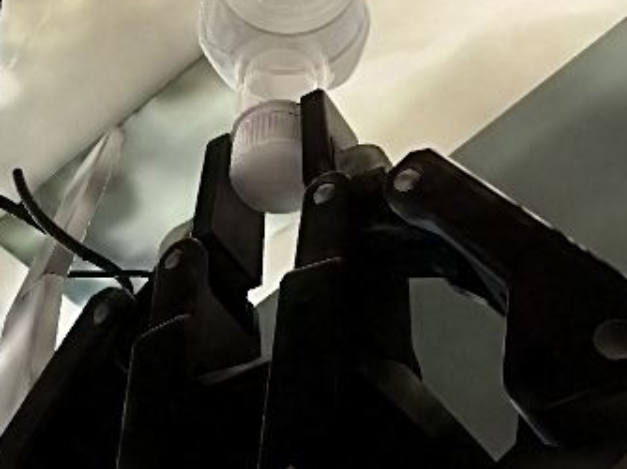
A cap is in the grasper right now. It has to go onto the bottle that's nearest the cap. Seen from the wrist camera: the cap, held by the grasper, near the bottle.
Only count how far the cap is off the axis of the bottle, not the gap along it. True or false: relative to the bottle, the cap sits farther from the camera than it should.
True
